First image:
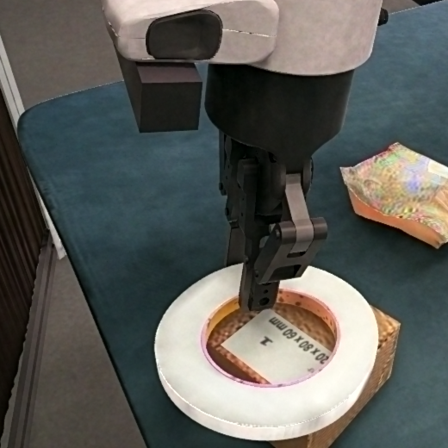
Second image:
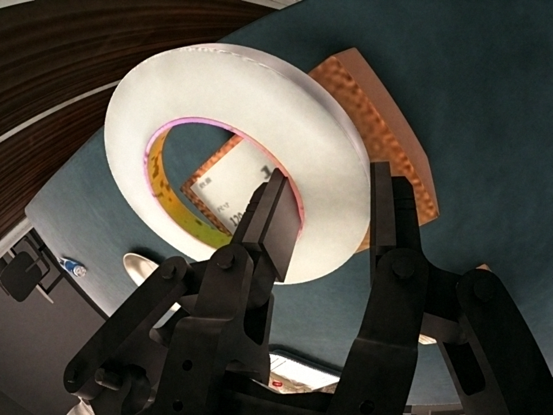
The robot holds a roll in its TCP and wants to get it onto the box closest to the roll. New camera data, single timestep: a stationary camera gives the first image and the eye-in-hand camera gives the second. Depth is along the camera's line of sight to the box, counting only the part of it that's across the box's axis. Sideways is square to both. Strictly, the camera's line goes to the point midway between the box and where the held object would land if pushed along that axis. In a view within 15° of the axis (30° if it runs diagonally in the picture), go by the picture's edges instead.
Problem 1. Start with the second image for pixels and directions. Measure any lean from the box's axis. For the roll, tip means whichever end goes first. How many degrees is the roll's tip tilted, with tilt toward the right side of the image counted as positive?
-7.2°

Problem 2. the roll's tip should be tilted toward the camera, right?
no

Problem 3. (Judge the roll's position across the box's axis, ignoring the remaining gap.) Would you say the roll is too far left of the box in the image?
Yes

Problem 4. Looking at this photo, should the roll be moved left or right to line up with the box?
It should be moved right.
